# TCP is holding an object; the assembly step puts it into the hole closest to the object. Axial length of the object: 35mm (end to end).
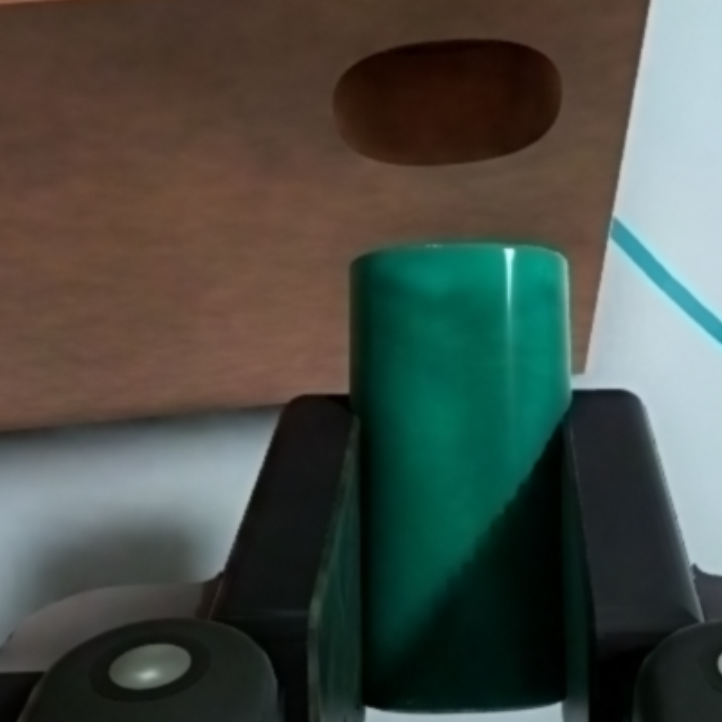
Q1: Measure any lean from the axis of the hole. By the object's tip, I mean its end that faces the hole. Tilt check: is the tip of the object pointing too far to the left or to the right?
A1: right
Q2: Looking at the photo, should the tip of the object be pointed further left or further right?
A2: It should be pointed further left.
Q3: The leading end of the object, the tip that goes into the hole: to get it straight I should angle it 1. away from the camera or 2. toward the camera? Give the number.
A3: 1
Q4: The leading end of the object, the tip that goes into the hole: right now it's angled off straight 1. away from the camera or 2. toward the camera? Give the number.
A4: 2
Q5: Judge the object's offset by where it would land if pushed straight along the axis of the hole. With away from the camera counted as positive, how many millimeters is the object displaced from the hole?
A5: 7.1 mm
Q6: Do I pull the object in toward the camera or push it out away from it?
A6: Pull it in toward the camera, 7.1 mm.
